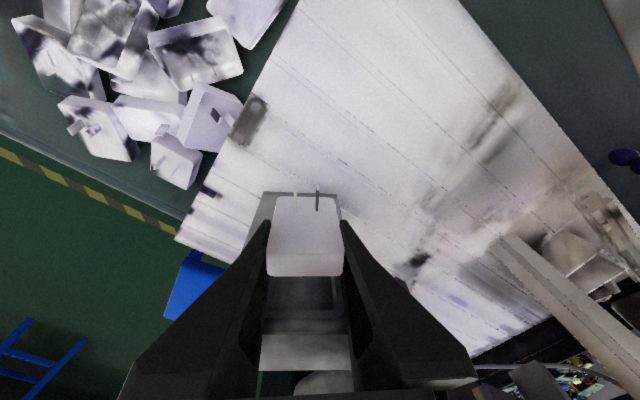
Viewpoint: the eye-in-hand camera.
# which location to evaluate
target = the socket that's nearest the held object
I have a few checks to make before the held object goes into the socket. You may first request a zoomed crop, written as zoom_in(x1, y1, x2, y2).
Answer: zoom_in(230, 170, 410, 350)
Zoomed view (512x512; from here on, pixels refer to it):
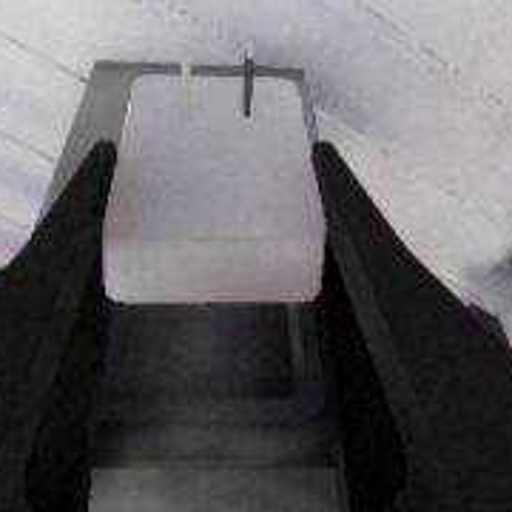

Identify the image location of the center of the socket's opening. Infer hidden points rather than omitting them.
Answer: (199, 276)

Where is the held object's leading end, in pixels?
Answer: (214, 200)

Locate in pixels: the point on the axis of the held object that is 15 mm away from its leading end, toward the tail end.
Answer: (216, 140)

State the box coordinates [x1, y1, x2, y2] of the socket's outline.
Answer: [76, 188, 307, 398]

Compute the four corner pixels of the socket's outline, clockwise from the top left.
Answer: (121, 188), (283, 193), (307, 398), (76, 396)

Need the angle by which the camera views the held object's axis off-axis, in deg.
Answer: 50

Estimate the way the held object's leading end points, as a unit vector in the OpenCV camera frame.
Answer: [-0.06, 0.86, 0.51]

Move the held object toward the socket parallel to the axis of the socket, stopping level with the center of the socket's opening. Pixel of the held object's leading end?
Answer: (210, 269)

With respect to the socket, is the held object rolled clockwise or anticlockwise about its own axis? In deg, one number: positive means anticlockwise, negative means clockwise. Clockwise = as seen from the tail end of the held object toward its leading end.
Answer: 1

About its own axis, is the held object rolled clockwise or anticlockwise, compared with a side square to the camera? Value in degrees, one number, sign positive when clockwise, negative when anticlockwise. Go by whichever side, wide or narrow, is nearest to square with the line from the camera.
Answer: -1

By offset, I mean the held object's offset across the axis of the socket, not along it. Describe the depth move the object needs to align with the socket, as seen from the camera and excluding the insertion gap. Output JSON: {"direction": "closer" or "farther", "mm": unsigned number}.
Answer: {"direction": "closer", "mm": 2.2}

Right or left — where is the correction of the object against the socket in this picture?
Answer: Left

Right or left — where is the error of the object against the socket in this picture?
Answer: Right
